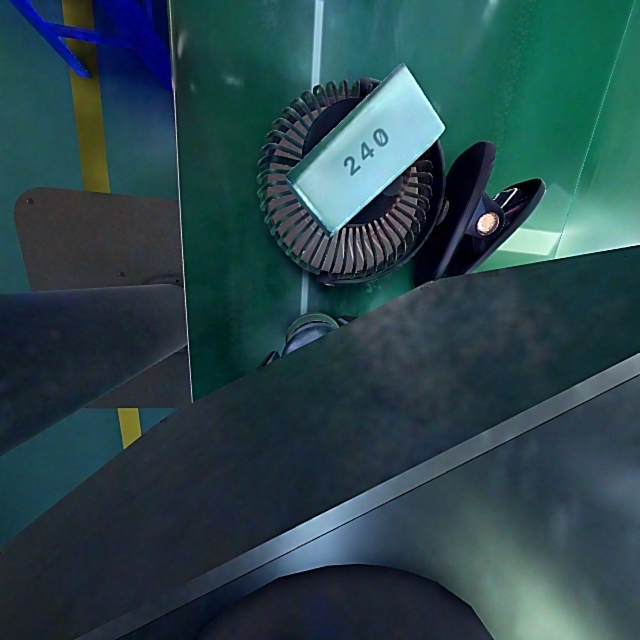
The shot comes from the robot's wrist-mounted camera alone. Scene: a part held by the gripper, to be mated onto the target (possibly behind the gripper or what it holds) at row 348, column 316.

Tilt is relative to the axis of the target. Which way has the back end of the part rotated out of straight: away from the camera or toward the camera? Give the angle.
Toward the camera, 5°
